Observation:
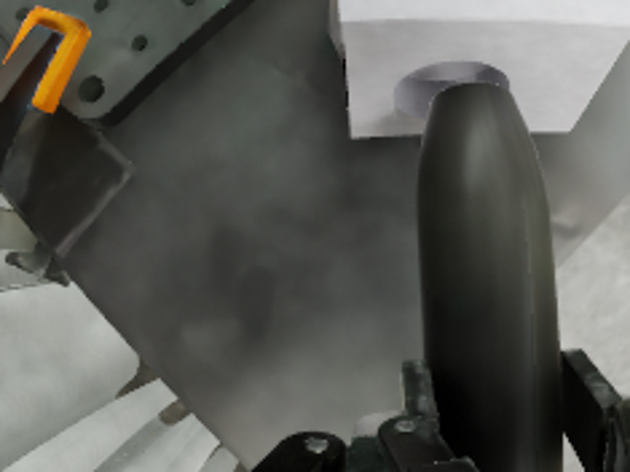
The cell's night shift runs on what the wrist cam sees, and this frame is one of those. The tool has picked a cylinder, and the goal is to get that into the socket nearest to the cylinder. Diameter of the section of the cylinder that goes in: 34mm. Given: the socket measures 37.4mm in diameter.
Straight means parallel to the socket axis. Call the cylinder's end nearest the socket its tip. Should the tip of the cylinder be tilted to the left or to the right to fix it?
The tip should be tilted to the left.
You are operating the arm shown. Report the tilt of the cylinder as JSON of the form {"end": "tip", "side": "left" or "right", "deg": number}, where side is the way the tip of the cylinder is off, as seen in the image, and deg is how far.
{"end": "tip", "side": "right", "deg": 2}
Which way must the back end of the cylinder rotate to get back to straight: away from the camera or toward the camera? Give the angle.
Toward the camera, 6°
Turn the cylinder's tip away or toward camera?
away
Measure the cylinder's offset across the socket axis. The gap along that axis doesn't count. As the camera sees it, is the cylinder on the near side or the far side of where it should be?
the near side
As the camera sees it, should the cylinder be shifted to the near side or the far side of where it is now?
the far side
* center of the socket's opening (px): [451, 93]
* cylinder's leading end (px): [471, 96]
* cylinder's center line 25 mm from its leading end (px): [479, 175]
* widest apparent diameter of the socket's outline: 117 px
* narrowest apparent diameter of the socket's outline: 59 px
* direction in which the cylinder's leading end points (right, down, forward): [-0.04, -1.00, 0.05]
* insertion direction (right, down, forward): [-0.05, -0.99, 0.16]
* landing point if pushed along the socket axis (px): [469, 85]
